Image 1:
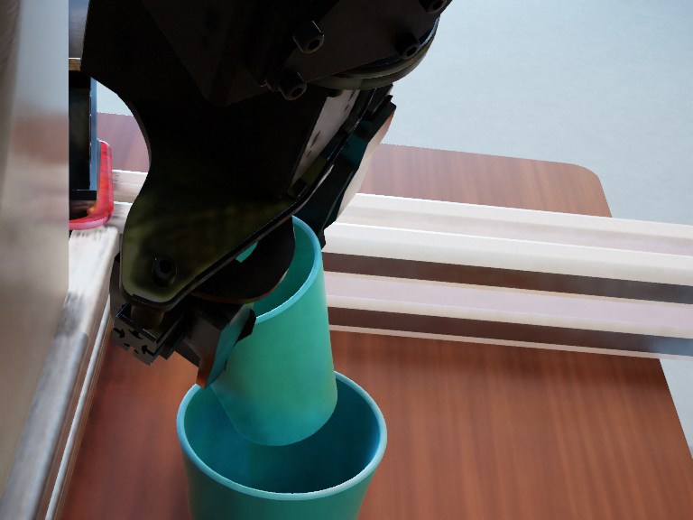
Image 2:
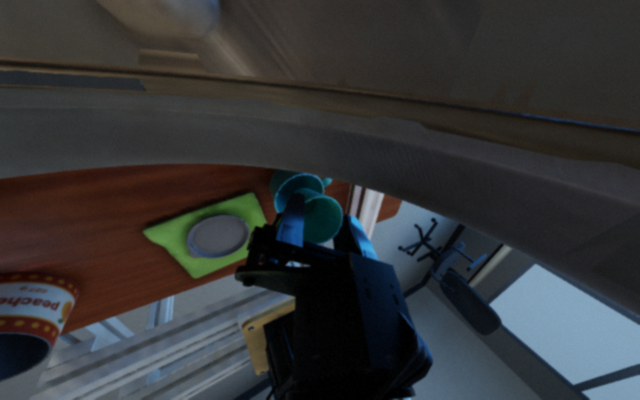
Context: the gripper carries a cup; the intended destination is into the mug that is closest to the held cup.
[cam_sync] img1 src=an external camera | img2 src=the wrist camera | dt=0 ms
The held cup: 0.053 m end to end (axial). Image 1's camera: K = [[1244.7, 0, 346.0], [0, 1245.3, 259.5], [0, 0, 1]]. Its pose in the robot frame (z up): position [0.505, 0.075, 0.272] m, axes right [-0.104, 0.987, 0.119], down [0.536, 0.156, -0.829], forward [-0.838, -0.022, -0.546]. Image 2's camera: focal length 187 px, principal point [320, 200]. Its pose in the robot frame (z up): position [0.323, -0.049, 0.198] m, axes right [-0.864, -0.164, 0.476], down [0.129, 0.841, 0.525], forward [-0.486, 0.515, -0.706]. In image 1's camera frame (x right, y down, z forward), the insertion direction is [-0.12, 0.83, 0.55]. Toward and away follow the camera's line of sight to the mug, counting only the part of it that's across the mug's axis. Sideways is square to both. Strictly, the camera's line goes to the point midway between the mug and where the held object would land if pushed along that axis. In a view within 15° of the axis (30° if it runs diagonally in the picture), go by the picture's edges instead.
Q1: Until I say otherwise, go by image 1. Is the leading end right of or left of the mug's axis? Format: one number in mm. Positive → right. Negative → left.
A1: 0
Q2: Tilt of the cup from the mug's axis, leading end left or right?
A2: right
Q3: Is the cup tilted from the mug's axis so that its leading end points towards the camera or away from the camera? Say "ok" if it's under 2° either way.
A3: away
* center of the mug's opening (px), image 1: [283, 422]
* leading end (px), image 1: [284, 403]
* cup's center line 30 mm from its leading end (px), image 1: [258, 329]
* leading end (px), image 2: [303, 201]
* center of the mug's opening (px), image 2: [300, 198]
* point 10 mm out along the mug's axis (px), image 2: [304, 203]
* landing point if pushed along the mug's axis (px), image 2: [300, 198]
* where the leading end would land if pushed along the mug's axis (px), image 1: [282, 422]
